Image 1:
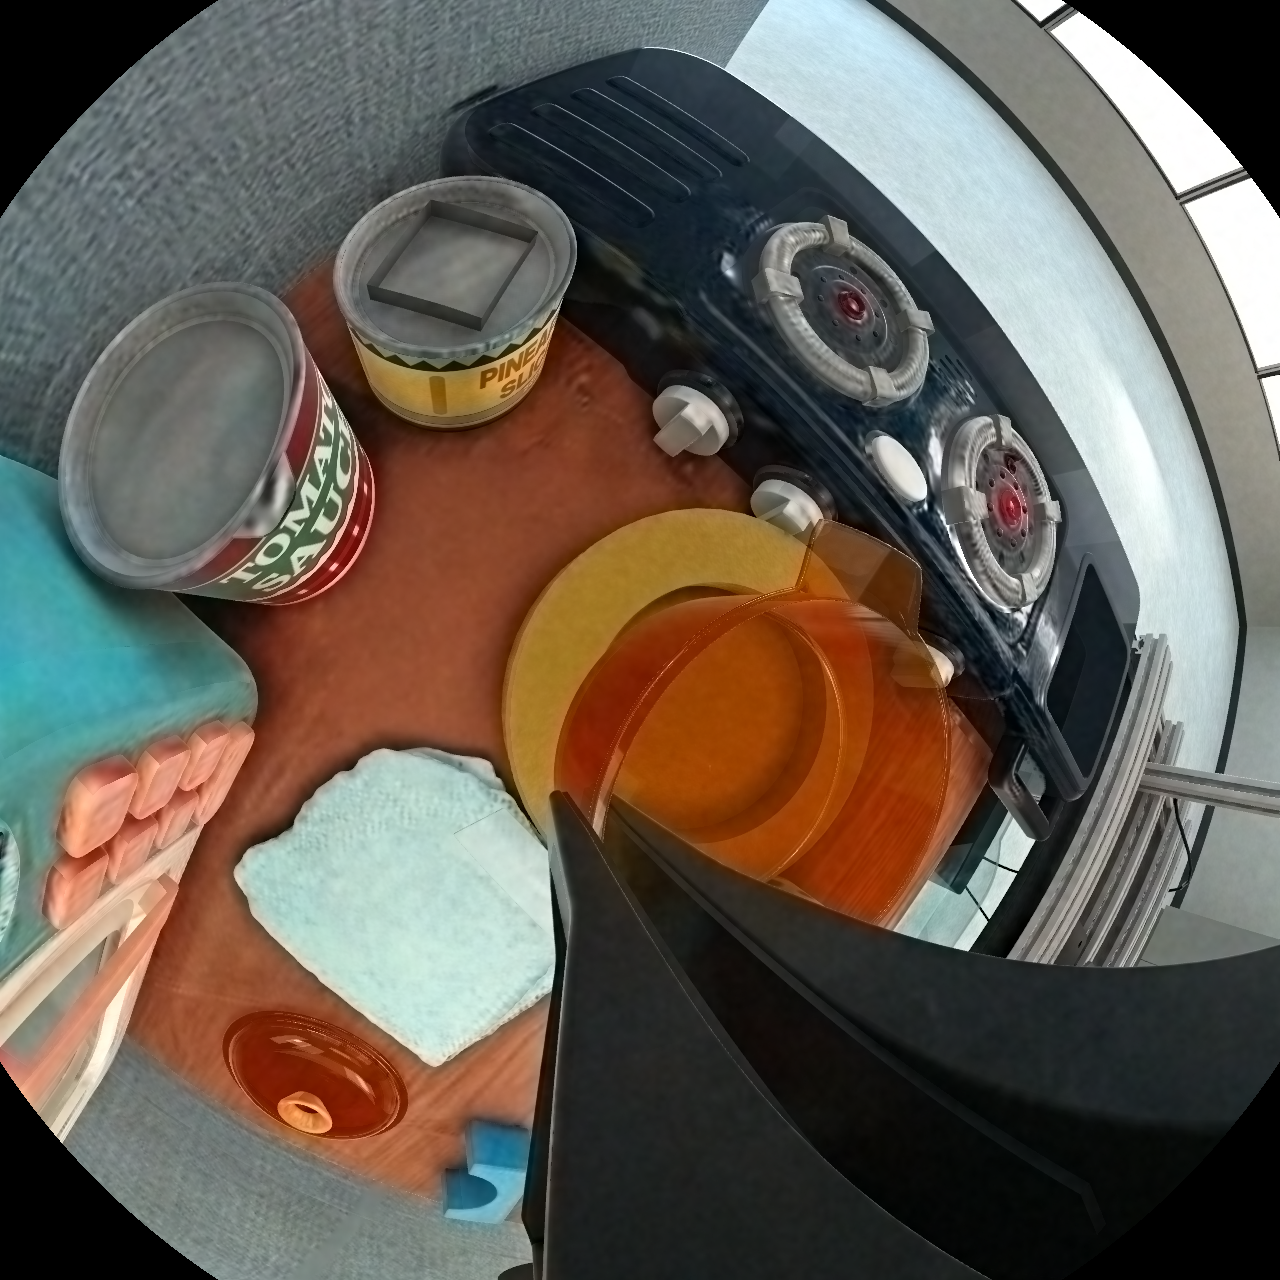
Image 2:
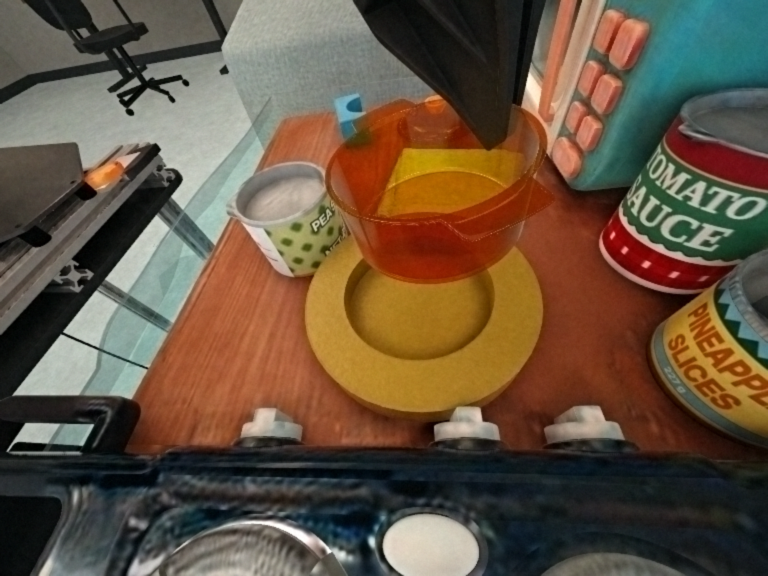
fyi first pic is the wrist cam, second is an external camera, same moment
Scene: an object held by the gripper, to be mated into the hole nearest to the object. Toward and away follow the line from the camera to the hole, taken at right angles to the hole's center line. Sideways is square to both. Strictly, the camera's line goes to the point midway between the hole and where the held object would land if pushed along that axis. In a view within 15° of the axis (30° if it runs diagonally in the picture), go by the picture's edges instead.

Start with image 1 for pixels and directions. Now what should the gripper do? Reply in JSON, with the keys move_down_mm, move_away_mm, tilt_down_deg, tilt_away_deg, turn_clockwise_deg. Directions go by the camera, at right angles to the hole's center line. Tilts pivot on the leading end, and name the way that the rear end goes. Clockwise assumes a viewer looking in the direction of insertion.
{"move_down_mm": -12.6, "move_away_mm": 15.2, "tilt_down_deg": -2, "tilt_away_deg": -5, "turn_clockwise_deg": 0}
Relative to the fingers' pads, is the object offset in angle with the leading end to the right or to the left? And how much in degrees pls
0 degrees
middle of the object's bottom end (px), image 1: (718, 765)
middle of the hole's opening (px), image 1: (719, 717)
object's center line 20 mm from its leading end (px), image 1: (763, 791)
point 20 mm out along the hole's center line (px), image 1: (749, 727)
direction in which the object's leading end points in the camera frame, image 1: [-0.35, -0.08, 0.93]
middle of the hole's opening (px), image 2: (416, 288)
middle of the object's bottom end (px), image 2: (434, 219)
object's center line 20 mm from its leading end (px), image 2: (430, 185)
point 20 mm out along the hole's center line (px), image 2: (414, 267)
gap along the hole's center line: 38.6 mm
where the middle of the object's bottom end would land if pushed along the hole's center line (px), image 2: (434, 266)
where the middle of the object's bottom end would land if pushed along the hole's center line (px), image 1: (664, 736)
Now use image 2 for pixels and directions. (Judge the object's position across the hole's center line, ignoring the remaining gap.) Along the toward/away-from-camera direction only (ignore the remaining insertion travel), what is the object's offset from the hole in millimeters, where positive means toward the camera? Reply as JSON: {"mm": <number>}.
{"mm": -16.1}
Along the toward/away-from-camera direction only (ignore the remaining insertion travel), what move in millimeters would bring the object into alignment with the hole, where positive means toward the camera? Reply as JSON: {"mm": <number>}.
{"mm": 16.1}
